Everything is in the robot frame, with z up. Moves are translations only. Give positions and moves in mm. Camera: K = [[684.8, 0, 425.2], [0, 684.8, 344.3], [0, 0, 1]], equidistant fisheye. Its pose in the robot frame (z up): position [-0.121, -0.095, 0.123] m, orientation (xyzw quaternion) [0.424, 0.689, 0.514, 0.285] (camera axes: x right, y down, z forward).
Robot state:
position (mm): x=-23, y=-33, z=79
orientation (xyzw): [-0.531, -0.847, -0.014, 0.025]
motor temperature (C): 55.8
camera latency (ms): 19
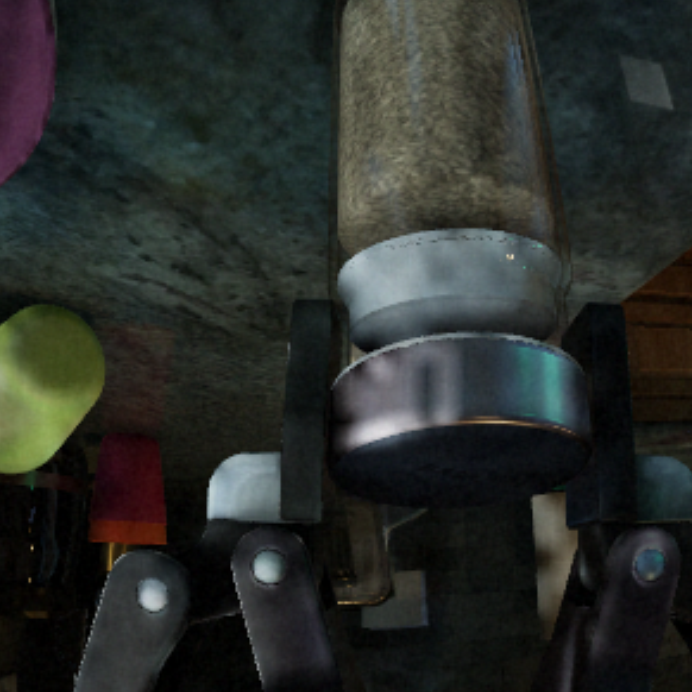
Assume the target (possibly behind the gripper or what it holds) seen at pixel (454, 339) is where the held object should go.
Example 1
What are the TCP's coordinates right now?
x=-23, y=-33, z=79
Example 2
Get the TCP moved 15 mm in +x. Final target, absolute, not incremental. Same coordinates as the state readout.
x=-8, y=-33, z=79
